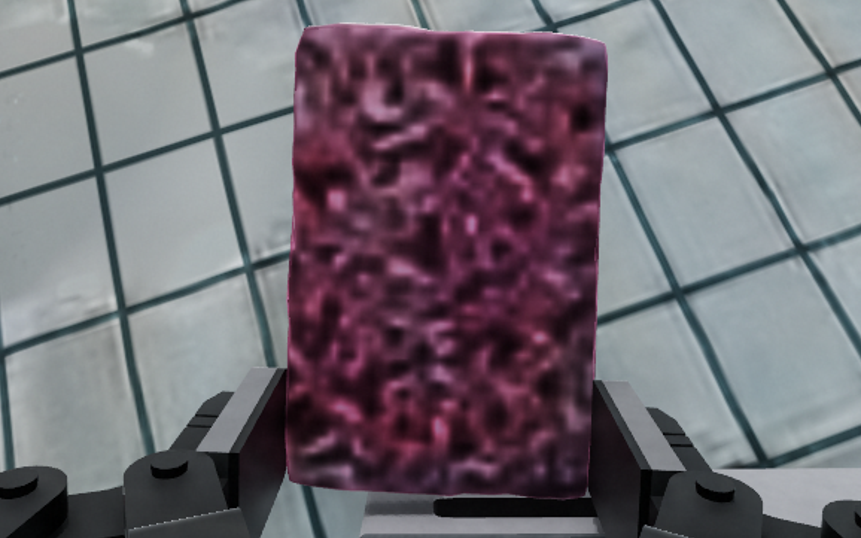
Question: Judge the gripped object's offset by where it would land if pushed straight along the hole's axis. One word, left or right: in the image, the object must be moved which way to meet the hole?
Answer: right
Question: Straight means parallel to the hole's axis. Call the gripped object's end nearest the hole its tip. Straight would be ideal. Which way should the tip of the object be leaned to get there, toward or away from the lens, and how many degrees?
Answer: Away from the lens, 4.8°
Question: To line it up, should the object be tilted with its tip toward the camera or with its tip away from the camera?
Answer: Tilt it 4.8° with its tip away from the camera.
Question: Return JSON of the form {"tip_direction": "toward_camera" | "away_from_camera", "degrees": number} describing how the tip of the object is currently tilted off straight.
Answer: {"tip_direction": "toward_camera", "degrees": 4.8}
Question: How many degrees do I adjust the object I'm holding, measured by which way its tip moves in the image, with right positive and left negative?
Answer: 2.6°
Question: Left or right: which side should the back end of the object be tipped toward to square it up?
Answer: Left
